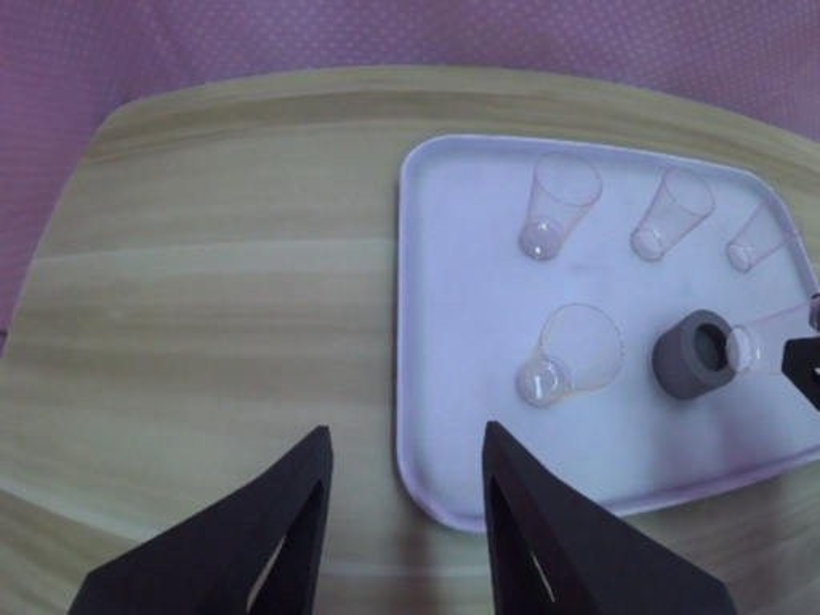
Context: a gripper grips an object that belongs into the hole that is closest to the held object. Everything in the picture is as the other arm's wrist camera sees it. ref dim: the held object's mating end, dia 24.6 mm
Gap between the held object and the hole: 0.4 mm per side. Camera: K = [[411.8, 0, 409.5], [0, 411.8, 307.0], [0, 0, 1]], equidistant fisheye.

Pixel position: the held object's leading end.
[738, 349]

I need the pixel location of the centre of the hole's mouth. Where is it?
[712, 346]

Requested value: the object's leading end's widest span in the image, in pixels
49

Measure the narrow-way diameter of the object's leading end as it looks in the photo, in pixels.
27

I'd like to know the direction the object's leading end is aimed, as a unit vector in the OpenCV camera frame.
[-0.13, 0.17, 0.98]

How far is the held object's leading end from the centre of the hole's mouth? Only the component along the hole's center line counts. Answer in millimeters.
9.2 mm

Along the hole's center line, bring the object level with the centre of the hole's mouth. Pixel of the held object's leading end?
[727, 356]

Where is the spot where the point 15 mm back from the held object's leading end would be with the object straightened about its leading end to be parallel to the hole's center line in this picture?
[757, 338]

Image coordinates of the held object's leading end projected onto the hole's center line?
[723, 340]

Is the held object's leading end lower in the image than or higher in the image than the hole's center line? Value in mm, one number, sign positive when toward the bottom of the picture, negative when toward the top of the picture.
8.0

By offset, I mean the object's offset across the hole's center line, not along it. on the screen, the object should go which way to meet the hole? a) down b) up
b

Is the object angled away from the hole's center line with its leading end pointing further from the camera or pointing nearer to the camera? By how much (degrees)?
4° nearer

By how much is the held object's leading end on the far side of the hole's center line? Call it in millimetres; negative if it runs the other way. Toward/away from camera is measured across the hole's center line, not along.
7.4
